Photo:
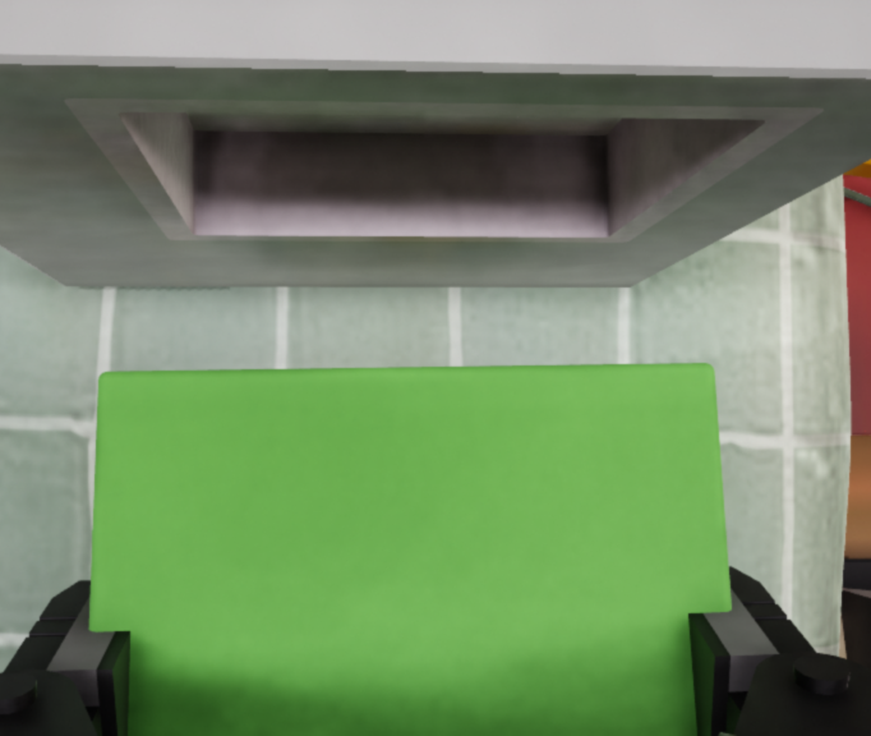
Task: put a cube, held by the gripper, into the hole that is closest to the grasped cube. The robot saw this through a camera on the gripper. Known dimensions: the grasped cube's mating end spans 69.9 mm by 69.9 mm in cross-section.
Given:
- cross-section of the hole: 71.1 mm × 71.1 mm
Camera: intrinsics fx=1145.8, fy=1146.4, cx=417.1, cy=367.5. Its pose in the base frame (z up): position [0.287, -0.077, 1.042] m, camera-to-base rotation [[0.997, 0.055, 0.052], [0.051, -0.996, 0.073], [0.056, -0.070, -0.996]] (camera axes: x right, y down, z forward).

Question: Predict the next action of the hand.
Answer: Tilt the cube's tail end 7.9° away from the viewer, pivoting on its leading end. Twist it 2.2° clockwise, as seen from its tail end. Shift the cube 3 mm to the right and 6 mm toward the viewer. Then guide it straight in.
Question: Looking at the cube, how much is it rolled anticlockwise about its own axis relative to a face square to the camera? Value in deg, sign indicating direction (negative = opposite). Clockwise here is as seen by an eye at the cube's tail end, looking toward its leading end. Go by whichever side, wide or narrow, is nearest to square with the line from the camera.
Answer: -1.6
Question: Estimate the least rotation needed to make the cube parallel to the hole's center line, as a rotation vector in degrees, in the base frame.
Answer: [8, 0, 0]
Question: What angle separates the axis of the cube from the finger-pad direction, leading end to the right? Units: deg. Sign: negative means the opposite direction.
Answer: +0.4
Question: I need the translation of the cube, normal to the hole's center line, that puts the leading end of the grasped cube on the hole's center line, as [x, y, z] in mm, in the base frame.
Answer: [2.9, 0.2, 6.1]
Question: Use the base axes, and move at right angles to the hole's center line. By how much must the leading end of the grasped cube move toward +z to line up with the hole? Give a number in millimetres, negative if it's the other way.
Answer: +6
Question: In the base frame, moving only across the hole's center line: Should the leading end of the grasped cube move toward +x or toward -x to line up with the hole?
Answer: +x
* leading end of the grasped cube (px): [401, 414]
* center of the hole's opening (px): [422, 189]
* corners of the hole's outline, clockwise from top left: [115, 111], [768, 119], [610, 237], [193, 235]
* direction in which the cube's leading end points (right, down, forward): [-0.02, -0.98, 0.21]
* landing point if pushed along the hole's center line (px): [400, 198]
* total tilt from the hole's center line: 7.9°
